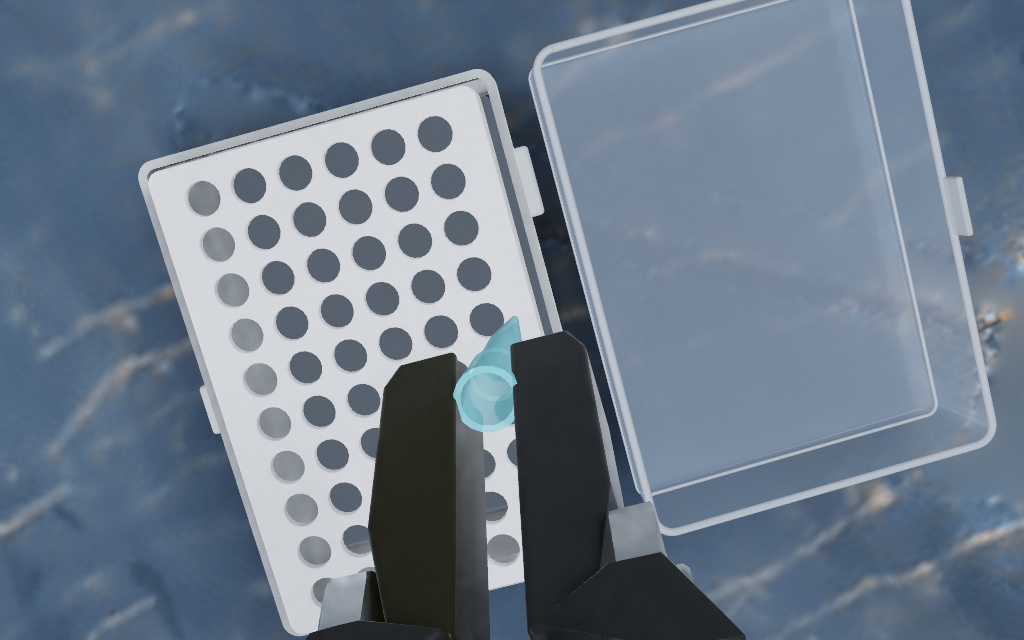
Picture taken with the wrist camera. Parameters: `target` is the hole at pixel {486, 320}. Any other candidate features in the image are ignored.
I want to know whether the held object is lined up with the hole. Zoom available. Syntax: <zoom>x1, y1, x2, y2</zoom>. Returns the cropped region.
<zoom>410, 190, 590, 370</zoom>
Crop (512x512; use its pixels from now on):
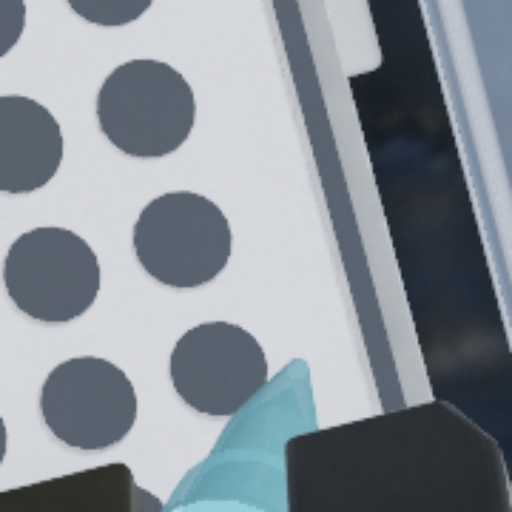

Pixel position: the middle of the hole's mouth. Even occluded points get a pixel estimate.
(217, 371)

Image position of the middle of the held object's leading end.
(297, 368)

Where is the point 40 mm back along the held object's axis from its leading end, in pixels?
(259, 474)

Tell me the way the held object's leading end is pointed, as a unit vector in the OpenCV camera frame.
[0.06, -0.15, 0.99]

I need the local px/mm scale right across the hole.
12.8

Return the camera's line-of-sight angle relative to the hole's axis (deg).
10 degrees

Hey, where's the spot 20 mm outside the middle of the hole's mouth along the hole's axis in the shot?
(201, 417)

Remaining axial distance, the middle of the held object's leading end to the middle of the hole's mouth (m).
Hard to tell when looking along the axis: roughly 0.0070 to 0.0310 m. A side view would help.

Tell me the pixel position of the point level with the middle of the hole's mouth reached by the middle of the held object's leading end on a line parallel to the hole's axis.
(305, 329)

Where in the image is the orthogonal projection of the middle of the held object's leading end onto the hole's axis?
(202, 414)

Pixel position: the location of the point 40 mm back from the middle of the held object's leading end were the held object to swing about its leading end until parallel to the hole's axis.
(277, 481)

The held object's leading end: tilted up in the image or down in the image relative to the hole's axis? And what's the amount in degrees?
Down, 1 degree

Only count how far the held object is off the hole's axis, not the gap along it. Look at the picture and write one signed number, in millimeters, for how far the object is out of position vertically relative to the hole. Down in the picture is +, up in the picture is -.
-3.4 mm

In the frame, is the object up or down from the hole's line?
It's up from the line in the frame.

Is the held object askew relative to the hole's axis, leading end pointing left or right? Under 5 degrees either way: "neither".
neither

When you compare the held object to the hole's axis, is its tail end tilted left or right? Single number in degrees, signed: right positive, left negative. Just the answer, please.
-1
